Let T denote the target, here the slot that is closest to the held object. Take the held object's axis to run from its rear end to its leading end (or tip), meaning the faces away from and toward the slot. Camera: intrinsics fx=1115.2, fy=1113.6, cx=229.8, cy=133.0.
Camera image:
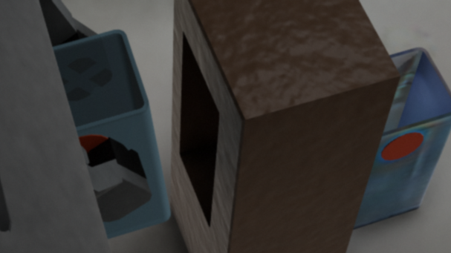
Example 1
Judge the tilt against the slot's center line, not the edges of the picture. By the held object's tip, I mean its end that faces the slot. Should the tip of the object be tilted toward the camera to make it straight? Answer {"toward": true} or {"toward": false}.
{"toward": false}
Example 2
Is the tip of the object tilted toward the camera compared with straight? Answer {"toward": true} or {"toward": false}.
{"toward": true}
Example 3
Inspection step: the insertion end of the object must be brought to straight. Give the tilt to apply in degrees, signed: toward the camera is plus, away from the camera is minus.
-6.5°
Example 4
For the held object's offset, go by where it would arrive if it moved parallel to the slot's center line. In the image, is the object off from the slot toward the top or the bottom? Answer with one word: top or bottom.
top
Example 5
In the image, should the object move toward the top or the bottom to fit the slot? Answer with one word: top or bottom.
bottom
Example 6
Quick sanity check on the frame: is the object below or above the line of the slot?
Above
